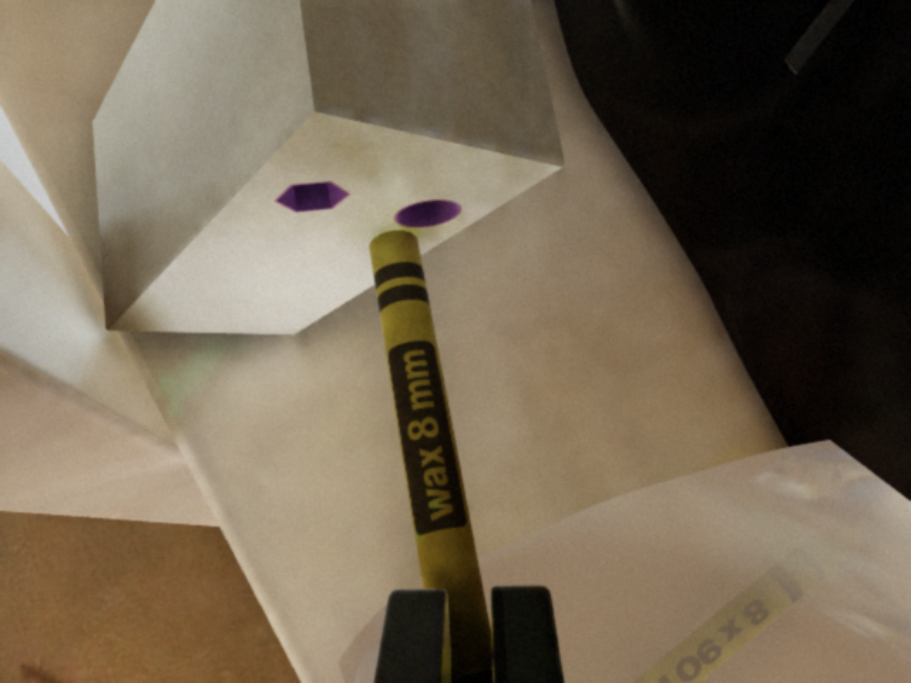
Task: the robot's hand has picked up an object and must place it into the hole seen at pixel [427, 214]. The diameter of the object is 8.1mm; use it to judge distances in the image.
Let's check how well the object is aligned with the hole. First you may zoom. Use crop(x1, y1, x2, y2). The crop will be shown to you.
crop(240, 150, 550, 460)
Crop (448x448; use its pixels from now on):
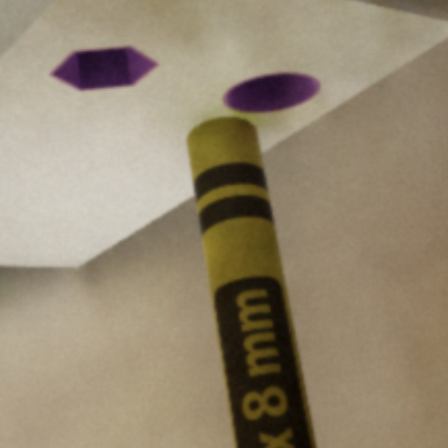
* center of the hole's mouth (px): (271, 93)
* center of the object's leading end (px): (221, 134)
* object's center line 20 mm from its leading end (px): (249, 294)
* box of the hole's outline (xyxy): [226, 74, 316, 111]
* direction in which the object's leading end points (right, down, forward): [-0.18, -0.91, 0.38]
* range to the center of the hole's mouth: 12.1 cm
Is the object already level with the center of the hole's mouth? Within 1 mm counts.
yes
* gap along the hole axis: 0.9 mm
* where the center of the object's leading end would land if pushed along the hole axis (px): (220, 126)
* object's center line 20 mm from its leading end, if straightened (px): (247, 304)
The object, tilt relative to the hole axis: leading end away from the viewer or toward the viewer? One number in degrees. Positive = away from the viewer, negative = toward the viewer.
9.8
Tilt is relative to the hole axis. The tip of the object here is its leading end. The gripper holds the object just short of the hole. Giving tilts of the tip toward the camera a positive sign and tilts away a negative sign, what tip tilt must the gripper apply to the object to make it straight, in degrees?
+9.8°
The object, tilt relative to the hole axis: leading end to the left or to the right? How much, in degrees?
1.2° left
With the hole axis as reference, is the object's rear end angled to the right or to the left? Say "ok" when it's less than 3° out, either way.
ok
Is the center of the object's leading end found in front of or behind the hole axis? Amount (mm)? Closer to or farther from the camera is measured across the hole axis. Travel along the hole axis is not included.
7.4 mm behind
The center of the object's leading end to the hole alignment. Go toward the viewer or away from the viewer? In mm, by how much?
7.4 mm toward
